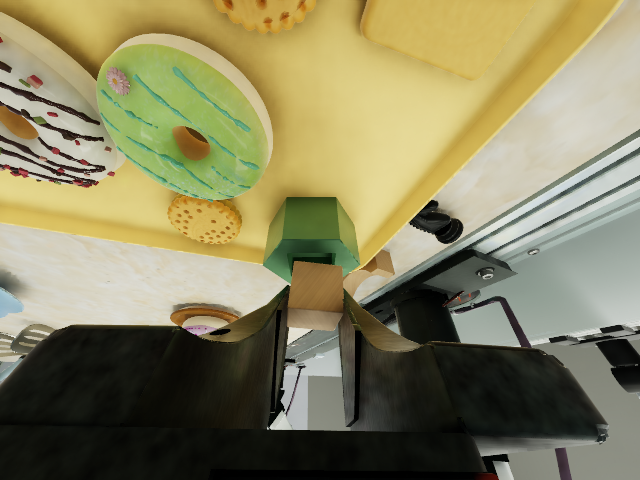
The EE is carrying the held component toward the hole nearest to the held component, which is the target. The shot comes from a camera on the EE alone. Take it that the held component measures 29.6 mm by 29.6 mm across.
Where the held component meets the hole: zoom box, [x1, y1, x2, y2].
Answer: [260, 200, 410, 350]
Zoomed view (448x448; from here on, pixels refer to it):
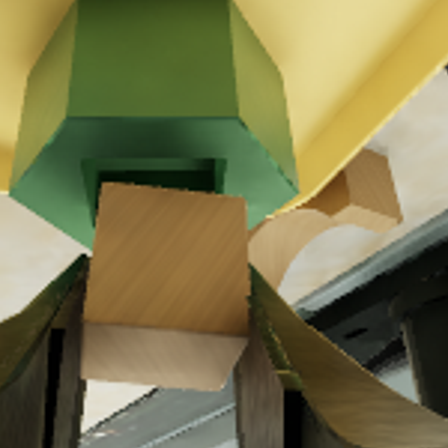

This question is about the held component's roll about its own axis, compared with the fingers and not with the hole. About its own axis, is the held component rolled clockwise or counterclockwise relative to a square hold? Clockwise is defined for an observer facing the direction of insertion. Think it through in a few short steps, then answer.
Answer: Across its leading end, its midline runs from (98, 218) to (233, 233)
Square in the fingers, that would run from (99, 222) to (234, 229)
So it's rolled about 6° clockwise
Final answer: clockwise

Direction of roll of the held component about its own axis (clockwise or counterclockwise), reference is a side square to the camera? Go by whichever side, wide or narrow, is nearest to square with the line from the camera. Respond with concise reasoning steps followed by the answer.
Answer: Across its leading end, its midline runs from (98, 218) to (233, 233)
Square to the camera, that would run from (99, 221) to (234, 229)
So it's rolled about 5° clockwise
Final answer: clockwise

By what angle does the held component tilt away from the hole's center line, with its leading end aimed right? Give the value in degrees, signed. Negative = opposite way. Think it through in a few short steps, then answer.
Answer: Leading end at (166, 225)
20 mm back along its center line: (161, 312)
If it were straight, that would be at (167, 315)
The difference has a component of 5.8 px left
At about 5.03 px/mm, that's 5.8 / 5.03 = 1.2 mm
Its back end leans asin(1.2 / 20) = 3° that way, so its leading end points right
Final answer: 3

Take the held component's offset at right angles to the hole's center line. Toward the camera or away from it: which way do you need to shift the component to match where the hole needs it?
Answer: Away

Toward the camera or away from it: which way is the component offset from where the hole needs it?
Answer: Toward
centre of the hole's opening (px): (154, 196)
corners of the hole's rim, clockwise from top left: (79, 158), (227, 157), (218, 228), (92, 229)
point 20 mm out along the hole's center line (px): (154, 275)
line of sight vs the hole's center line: 59 degrees
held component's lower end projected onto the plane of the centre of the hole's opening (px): (166, 182)
